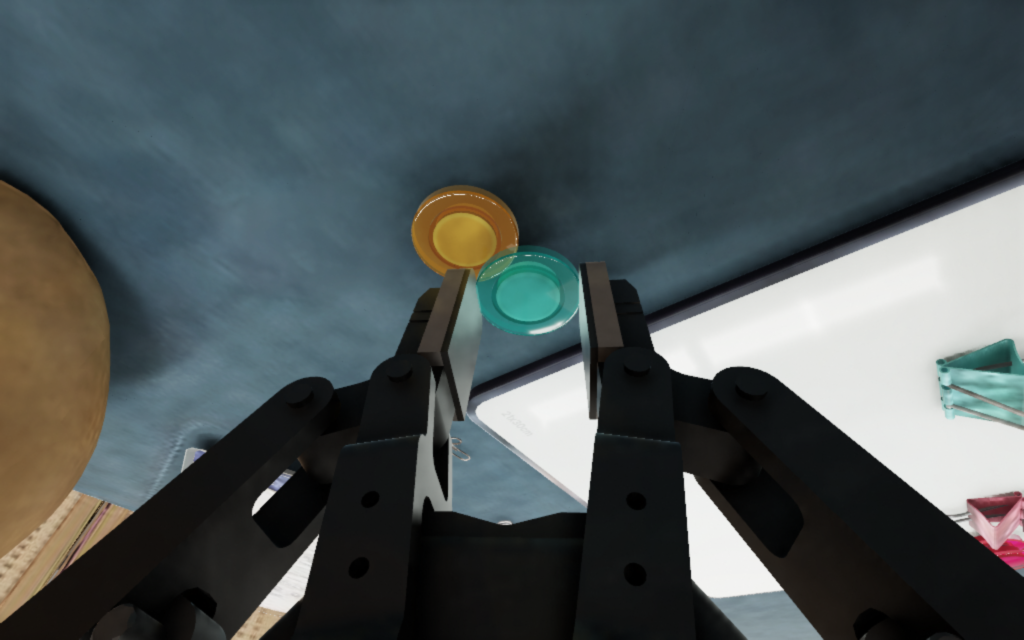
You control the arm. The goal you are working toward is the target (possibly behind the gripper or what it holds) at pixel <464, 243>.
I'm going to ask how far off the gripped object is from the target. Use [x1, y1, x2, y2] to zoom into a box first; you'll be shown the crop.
[360, 90, 690, 420]
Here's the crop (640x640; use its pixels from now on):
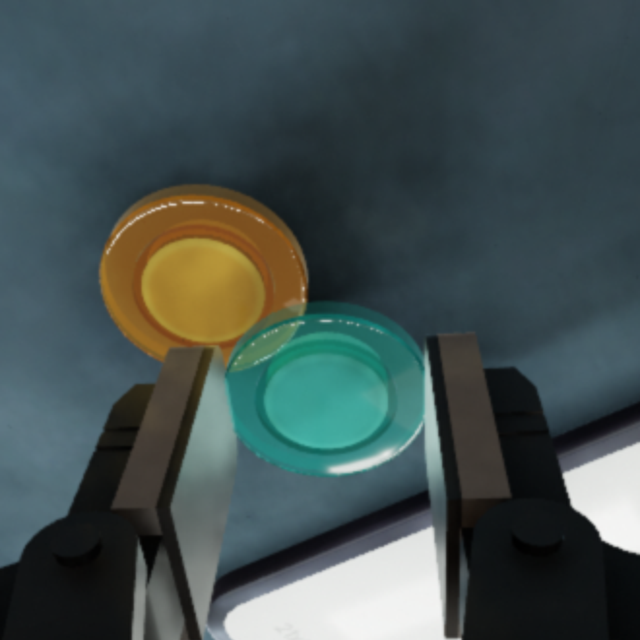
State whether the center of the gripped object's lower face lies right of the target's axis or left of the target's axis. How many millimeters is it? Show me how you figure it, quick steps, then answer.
Leading end at (326, 380), target at (202, 297)
Gap along the axis ≈ 4.0 mm
Pushed straight on, it lands at (327, 364)
Its miss has a component of 131.3 px right
Scale that way ≈ 6.69 px/mm
Offset = 131.3 / 6.69 = 19.6 mm
Final answer: Right, 19.6 mm
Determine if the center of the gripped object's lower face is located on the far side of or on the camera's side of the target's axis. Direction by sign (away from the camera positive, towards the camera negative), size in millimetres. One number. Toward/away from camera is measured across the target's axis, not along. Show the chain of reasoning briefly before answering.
Leading end at (326, 380), target at (202, 297)
Gap along the axis ≈ 4.0 mm
Pushed straight on, it lands at (327, 364)
Its miss has a component of 50.5 px away from the camera
Scale that way ≈ 5.39 px/mm
Offset = 50.5 / 5.39 = 9.4 mm
Final answer: +9.4
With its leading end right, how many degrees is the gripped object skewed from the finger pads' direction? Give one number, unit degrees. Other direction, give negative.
0
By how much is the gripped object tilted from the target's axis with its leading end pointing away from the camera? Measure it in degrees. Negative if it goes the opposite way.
+1
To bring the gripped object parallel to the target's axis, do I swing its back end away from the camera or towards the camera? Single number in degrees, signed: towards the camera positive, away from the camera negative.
-1
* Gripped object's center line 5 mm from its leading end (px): (325, 402)
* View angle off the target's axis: 35°
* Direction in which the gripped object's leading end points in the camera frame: [0.05, -0.68, 0.73]
